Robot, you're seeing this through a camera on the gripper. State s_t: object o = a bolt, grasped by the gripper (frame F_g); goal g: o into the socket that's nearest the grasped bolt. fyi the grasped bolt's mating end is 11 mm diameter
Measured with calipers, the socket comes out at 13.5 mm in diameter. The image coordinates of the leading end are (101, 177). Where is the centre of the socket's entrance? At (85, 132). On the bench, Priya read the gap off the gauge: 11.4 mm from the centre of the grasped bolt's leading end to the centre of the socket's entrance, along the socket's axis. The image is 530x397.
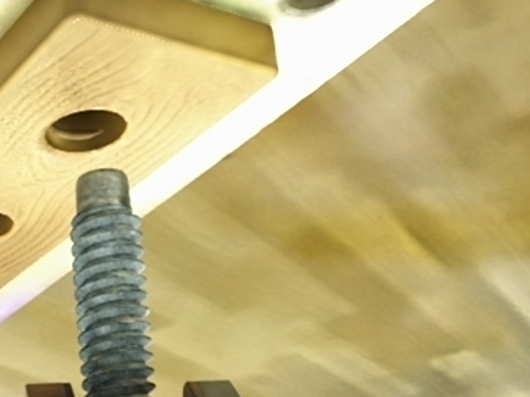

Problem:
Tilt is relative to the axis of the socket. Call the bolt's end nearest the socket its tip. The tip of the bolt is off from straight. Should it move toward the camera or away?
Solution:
away
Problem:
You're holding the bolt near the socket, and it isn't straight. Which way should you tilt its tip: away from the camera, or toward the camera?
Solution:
away
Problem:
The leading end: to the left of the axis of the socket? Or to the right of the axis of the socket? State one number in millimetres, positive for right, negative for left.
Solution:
+1.6
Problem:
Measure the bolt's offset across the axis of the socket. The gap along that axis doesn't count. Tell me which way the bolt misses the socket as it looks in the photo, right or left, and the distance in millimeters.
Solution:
Right, 1.6 millimeters
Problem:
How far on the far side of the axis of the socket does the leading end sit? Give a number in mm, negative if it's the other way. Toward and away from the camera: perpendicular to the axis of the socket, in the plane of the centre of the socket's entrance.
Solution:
-5.5
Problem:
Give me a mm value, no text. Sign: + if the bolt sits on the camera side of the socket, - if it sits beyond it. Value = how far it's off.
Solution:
5.5
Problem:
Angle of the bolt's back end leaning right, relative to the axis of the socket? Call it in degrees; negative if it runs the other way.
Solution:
-2
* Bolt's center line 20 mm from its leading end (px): (111, 297)
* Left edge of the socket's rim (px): (44, 139)
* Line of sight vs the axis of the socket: 60°
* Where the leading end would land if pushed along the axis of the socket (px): (93, 113)
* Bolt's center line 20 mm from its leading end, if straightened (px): (114, 294)
